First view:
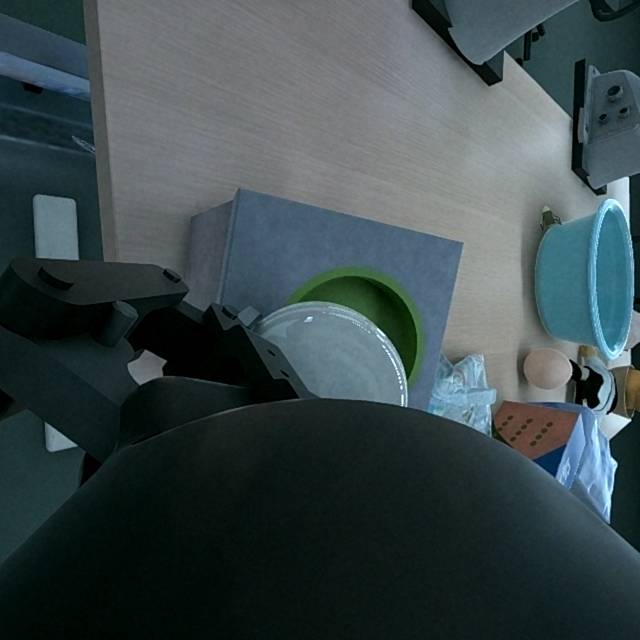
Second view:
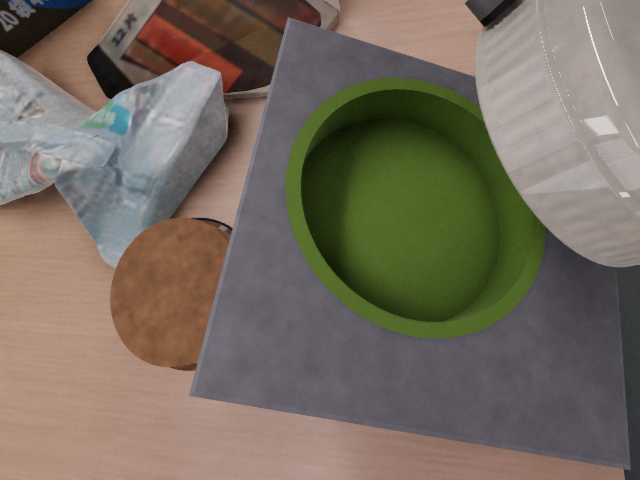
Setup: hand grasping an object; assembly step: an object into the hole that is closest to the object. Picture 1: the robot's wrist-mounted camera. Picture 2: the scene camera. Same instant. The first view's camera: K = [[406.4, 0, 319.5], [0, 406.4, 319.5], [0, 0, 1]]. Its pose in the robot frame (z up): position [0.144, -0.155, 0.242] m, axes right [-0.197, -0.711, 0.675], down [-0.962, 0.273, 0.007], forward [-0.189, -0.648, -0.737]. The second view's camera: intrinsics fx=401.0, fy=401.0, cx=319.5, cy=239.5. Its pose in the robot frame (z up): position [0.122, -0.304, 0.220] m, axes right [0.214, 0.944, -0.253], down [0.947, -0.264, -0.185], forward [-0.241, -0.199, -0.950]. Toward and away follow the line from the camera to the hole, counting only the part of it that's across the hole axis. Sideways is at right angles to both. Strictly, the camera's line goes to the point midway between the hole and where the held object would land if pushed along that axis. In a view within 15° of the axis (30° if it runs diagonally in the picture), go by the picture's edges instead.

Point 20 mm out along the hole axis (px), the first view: (366, 358)
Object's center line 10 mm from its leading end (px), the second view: (621, 106)
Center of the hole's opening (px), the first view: (351, 349)
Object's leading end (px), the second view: (577, 129)
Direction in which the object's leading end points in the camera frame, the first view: [-0.02, -0.13, 0.99]
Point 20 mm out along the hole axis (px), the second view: (459, 165)
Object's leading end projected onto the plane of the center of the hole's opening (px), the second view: (499, 181)
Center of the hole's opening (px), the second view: (423, 195)
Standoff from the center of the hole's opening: 30 mm
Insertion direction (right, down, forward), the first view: [-0.27, -0.13, 0.95]
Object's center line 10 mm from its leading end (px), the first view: (316, 391)
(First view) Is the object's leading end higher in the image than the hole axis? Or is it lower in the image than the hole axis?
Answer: Lower
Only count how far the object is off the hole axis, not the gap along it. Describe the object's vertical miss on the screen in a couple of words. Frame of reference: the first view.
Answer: Too far down
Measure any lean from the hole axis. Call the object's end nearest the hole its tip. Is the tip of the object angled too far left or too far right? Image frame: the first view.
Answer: Too far right
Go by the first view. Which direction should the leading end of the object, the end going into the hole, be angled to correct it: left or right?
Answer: left
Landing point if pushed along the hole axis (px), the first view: (299, 366)
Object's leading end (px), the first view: (315, 384)
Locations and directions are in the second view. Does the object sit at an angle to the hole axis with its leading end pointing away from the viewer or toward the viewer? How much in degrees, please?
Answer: Toward, 12°
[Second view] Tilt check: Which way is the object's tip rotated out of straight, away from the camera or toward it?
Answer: The tip is rotated 12° toward the camera.
